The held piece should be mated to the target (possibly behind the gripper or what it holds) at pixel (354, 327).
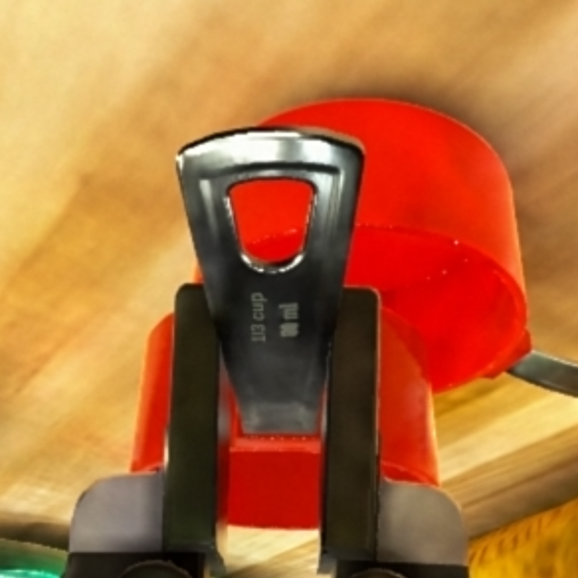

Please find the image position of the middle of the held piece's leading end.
[285, 348]
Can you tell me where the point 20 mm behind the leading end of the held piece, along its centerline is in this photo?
[283, 436]
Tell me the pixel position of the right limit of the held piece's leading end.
[424, 349]
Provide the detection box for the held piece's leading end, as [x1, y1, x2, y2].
[148, 284, 425, 397]
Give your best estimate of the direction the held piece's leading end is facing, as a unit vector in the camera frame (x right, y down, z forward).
[0.03, -0.91, 0.41]
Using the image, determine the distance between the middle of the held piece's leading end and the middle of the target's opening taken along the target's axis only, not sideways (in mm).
6
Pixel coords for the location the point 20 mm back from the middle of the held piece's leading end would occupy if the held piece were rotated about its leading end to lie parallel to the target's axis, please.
[281, 432]
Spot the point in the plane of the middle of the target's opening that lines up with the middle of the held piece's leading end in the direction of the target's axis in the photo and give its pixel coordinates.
[287, 325]
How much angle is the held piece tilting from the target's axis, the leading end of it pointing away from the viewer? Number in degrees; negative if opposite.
-7
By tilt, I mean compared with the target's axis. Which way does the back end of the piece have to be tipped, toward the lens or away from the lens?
Toward the lens
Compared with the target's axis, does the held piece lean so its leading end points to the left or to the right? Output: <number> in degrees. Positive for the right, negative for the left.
-1
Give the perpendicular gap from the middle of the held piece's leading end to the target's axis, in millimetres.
15
